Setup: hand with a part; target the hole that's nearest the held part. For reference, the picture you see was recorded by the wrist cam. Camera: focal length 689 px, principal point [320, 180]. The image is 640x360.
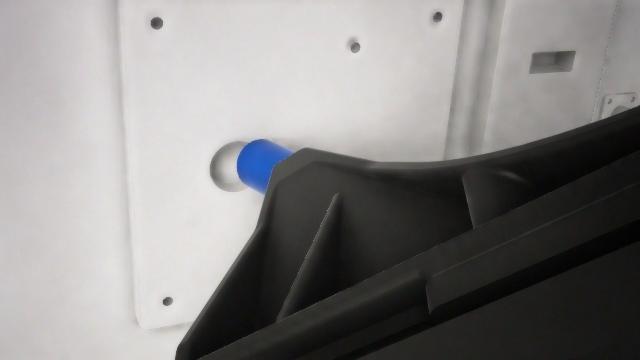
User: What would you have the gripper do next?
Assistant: Swing the part's back end 8 degrees to the left and 7 degrees toward the bottom of the picture, pivoting on its leading end. Shift the part 7 mm to the left and 1 mm toward the bottom of the picture. Then push it straight in.

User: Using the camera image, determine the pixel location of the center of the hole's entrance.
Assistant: [236, 167]

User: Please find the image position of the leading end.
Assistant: [259, 163]

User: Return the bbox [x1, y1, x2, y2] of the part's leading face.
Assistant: [235, 138, 281, 187]

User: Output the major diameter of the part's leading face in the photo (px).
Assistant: 51 px

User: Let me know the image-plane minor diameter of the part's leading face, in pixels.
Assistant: 44 px

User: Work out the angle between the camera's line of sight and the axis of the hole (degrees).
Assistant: 28 degrees

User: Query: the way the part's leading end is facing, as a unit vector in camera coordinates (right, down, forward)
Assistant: [-0.51, -0.24, 0.83]

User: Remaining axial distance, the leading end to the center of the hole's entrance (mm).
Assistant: 2 mm

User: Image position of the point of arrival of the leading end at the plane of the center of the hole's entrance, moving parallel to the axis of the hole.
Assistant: [256, 160]

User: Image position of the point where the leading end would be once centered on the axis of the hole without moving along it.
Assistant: [239, 170]
